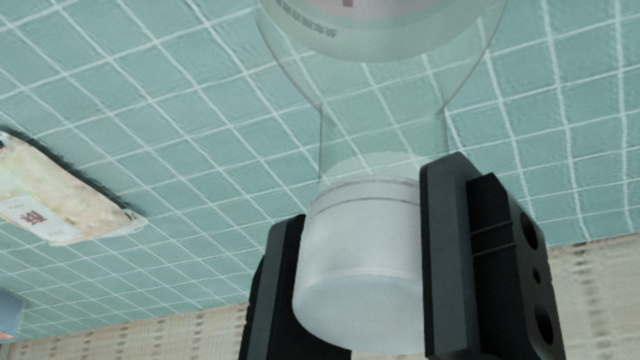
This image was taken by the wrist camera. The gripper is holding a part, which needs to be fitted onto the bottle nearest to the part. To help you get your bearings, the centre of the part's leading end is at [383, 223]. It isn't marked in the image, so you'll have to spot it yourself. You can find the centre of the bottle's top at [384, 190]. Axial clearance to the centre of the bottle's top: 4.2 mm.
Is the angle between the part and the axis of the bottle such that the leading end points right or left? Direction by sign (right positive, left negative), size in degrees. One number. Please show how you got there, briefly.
Leading end at [383, 223]
20 mm back along its center line: [377, 315]
If it were straight, that would be at [386, 320]
The difference has a component of 8.6 px left
At about 5.61 px/mm, that's 8.6 / 5.61 = 1.5 mm
Its tail end leans asin(1.5 / 20) = 4° that way, so its leading end points right
Answer: 4
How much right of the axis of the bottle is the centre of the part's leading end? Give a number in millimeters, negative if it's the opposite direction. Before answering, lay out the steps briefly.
Leading end at [383, 223], bottle at [384, 190]
Gap along the axis ≈ 4.2 mm
Pushed straight on, it lands at [382, 205]
Its miss has a component of 3.0 px left
Scale that way ≈ 5.06 px/mm
Offset = 3.0 / 5.06 = 0.6 mm
Answer: -0.6
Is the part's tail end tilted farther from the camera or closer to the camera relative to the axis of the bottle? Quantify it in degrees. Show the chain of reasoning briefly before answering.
If it were straight, the part would be seen about 61° from end-on
It's seen about 54° from end-on
Its tail end leans 61 - 54 = 7° closer to the camera, so its leading end points farther from the camera
Answer: 7 degrees closer
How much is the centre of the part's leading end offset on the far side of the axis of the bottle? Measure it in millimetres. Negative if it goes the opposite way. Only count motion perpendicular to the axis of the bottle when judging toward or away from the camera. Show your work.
Leading end at [383, 223], bottle at [384, 190]
Gap along the axis ≈ 4.2 mm
Pushed straight on, it lands at [382, 205]
Its miss has a component of 15.1 px farther from the camera
Scale that way ≈ 2.64 px/mm
Offset = 15.1 / 2.64 = 5.7 mm
Answer: 5.7
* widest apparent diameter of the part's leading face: 156 px
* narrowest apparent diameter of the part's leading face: 90 px
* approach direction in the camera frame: [0.03, -0.83, 0.55]
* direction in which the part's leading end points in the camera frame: [0.12, -0.77, 0.63]
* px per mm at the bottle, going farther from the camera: 2.7
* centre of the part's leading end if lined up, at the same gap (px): [385, 209]
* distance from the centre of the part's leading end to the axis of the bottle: 5.7 mm
